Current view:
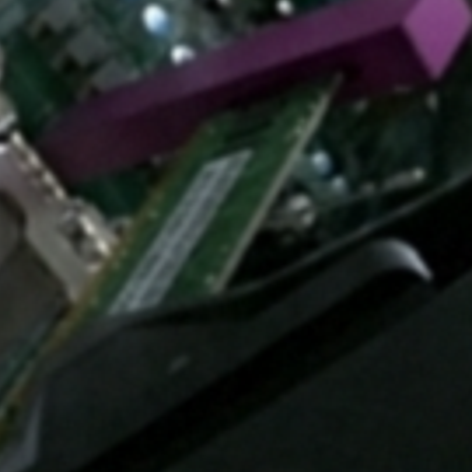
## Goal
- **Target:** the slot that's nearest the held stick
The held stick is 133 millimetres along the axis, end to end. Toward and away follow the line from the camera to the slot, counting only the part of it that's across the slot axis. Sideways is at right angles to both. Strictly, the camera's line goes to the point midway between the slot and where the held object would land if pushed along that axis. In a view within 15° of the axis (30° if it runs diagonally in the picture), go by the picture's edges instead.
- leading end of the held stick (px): [269, 100]
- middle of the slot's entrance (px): [288, 89]
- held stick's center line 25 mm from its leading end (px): [214, 185]
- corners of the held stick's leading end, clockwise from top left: [202, 122], [339, 70], [343, 76], [206, 128]
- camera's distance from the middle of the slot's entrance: 18.5 cm
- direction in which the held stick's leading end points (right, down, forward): [0.43, -0.71, 0.56]
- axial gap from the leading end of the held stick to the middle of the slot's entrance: 4.8 mm
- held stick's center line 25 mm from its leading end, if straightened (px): [200, 188]
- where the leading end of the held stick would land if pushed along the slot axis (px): [281, 85]
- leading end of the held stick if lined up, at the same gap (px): [277, 104]
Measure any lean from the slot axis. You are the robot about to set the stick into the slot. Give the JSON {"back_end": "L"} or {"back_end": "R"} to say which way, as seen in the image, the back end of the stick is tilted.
{"back_end": "R"}
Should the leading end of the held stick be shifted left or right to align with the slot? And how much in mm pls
right, 1.6 mm
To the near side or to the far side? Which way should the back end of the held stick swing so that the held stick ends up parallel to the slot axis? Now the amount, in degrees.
far side, 6.0 deg
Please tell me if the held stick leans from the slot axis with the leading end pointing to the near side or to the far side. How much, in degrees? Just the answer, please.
far side, 6.0 deg
